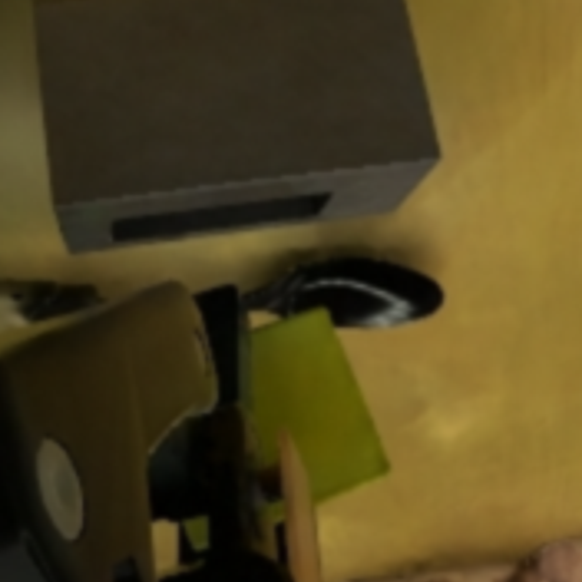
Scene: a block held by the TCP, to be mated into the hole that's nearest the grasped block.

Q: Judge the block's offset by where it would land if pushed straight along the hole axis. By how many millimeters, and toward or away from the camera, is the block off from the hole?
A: 3 mm away from the camera.
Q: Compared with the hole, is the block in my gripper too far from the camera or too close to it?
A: It's too far from the camera.
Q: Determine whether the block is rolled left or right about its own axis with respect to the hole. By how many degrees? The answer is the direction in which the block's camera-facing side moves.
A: left, 10 degrees
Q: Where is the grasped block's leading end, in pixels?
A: [227, 341]
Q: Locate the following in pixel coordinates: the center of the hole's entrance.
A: [219, 217]
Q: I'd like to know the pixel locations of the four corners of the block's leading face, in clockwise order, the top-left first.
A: [125, 374], [322, 298], [322, 308], [139, 379]
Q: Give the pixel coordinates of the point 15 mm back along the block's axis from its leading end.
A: [261, 430]
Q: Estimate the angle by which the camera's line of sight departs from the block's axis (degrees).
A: 83 degrees
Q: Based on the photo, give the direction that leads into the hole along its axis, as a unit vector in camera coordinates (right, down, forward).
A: [-0.16, -0.97, 0.21]
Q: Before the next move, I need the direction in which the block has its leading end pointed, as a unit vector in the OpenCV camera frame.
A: [-0.35, -0.91, 0.19]
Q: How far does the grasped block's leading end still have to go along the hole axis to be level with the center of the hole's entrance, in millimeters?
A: 19 mm
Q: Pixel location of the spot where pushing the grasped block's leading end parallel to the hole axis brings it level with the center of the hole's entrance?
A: [209, 224]
